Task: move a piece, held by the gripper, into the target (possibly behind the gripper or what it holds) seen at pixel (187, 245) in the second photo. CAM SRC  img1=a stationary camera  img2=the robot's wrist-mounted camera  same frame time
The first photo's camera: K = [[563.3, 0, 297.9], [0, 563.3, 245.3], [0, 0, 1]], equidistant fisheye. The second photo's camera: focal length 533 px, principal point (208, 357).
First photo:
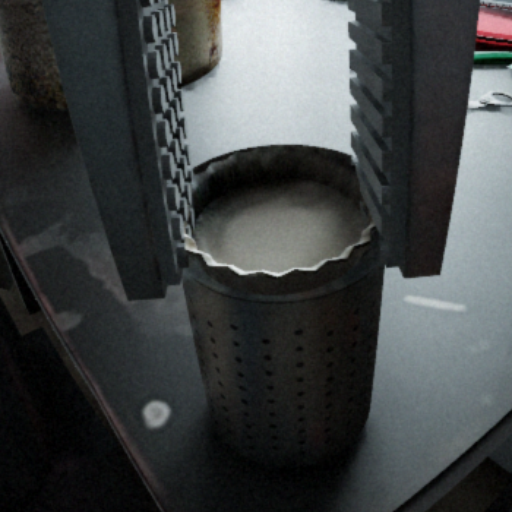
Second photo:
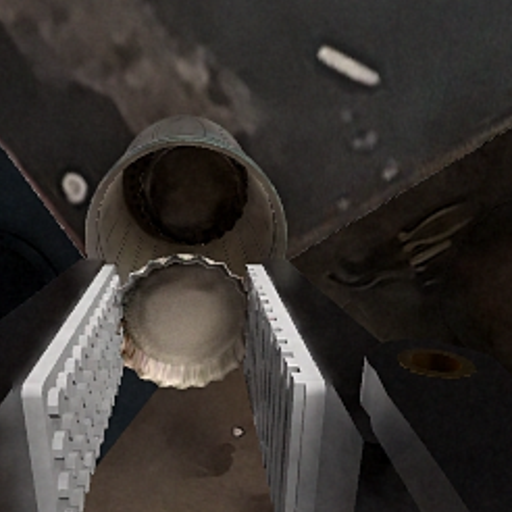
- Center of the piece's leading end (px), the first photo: (278, 234)
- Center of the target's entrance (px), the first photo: (279, 195)
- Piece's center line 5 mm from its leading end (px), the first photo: (276, 206)
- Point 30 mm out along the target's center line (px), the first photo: (271, 11)
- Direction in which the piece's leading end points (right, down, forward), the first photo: [0.03, 0.75, 0.66]
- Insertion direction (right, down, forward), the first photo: [0.02, 0.81, 0.59]
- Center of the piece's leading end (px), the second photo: (183, 312)
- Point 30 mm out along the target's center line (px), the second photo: (189, 312)
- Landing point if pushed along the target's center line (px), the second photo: (183, 309)
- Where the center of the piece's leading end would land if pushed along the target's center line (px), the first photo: (279, 242)
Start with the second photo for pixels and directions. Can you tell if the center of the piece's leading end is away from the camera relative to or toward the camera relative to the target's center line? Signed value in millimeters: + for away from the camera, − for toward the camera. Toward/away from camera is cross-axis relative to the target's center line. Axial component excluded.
13
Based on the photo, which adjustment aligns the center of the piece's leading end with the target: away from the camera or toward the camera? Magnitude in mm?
Toward, 13 mm
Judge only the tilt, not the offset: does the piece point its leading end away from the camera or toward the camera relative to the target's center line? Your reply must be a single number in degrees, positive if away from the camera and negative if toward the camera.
-5
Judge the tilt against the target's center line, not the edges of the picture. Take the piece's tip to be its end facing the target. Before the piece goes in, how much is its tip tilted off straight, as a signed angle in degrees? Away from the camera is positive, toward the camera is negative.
-5°
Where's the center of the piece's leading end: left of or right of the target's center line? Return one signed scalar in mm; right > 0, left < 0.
-1
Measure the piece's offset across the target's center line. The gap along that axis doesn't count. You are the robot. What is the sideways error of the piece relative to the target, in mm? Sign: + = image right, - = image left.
-1 mm
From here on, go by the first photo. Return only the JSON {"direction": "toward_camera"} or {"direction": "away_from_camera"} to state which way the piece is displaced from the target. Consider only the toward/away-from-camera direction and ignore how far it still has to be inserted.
{"direction": "toward_camera"}
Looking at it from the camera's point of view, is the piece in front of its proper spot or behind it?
front
